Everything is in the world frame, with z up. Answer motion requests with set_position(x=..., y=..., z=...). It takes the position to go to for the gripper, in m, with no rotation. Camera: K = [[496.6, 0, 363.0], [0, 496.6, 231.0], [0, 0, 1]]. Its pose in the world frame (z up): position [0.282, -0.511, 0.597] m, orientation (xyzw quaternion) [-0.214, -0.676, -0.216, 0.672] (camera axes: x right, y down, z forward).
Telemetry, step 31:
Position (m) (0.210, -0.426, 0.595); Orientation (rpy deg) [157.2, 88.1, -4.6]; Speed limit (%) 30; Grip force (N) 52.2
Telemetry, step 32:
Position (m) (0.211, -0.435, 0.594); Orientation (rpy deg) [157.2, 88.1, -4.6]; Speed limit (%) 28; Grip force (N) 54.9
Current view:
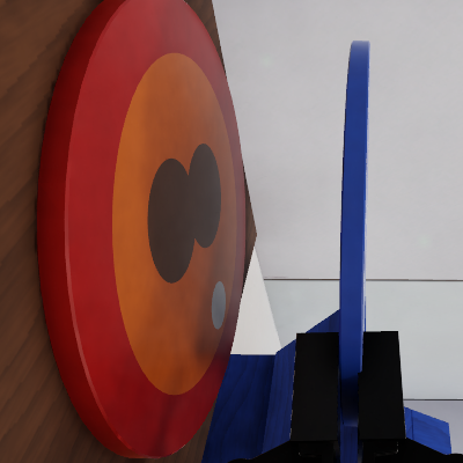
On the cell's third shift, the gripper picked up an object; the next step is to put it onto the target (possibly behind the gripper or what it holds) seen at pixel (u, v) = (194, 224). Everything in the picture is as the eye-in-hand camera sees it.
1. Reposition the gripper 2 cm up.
set_position(x=0.211, y=-0.435, z=0.614)
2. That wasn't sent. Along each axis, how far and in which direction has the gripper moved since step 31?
(0.001, -0.009, -0.001)
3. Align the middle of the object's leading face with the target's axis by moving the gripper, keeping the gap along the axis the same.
set_position(x=0.226, y=-0.448, z=0.594)
